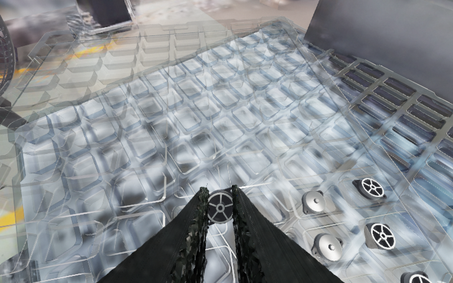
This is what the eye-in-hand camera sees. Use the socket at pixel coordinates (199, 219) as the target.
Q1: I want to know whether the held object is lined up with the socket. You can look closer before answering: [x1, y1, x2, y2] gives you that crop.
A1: [150, 93, 340, 283]
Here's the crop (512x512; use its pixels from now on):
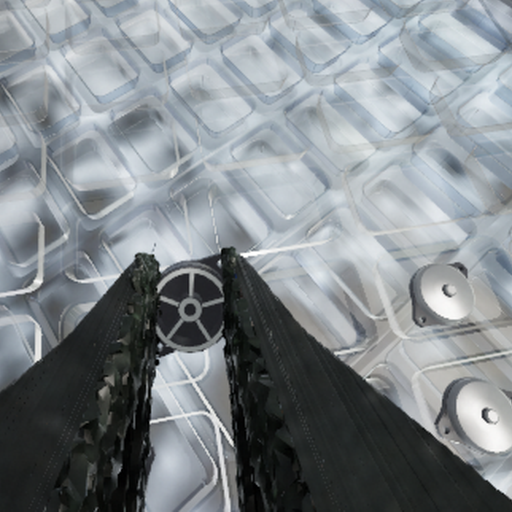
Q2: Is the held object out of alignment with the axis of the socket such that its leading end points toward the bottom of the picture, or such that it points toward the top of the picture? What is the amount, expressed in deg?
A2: up, 22.7°
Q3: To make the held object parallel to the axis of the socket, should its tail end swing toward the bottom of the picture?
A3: no
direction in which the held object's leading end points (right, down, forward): [-0.02, 0.14, 0.99]
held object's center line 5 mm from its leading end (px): (190, 307)
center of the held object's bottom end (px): (190, 301)
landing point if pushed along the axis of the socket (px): (193, 320)
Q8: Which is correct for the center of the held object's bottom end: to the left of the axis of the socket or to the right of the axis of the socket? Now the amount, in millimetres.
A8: right, 17 mm
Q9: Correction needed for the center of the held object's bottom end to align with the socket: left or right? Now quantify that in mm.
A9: left, 17 mm
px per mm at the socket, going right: 3.4
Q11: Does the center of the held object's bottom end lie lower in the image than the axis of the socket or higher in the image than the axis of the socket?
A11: higher
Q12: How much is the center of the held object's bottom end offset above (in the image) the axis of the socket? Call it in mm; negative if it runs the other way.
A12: 6
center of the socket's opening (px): (134, 341)
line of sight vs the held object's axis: 13.8°
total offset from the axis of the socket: 18 mm
